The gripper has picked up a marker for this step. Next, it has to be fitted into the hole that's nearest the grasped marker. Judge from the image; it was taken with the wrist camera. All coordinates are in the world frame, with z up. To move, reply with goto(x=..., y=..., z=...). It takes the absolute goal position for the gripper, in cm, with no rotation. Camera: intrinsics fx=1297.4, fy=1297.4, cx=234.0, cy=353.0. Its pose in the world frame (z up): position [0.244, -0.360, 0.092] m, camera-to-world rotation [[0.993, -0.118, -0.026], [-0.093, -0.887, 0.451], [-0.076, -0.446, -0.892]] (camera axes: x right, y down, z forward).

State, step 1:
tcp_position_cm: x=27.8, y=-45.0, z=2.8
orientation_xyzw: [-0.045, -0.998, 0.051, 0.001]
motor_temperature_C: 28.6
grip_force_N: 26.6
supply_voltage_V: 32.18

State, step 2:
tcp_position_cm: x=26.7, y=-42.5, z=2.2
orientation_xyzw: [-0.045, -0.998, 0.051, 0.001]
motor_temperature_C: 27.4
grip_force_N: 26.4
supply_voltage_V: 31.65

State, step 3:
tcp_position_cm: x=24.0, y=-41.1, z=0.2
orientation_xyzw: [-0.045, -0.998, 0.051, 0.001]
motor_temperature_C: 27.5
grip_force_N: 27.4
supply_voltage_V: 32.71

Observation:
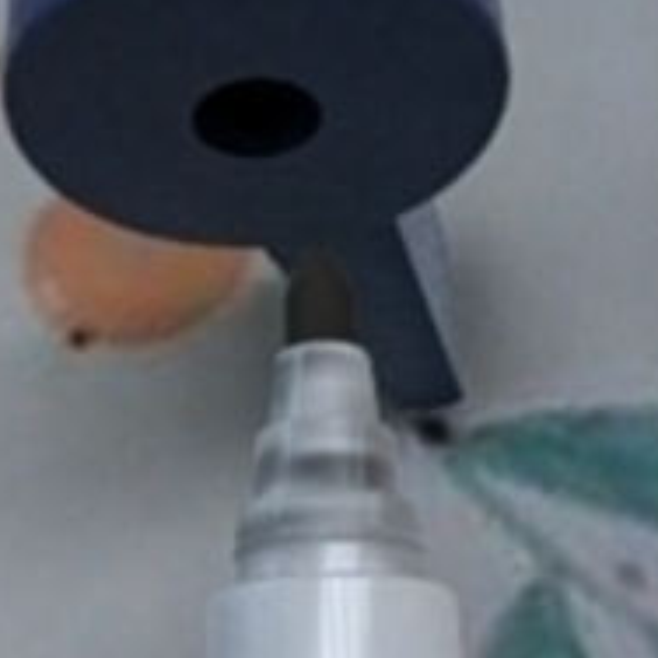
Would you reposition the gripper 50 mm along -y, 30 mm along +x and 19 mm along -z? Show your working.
Now at x=24.0, y=-41.1, z=0.2
Move by x=3.0, y=-5.0, z=-1.9
x: 24.0 + 3.0 = 27.0
y: -41.1 - 5.0 = -46.1
z: 0.2 - 1.9 = -1.7
Final answer: goto(x=27.0, y=-46.1, z=-1.7)
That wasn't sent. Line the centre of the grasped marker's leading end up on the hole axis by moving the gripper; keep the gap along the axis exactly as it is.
goto(x=23.6, y=-41.1, z=0.2)
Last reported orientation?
[-0.045, -0.998, 0.051, 0.001]
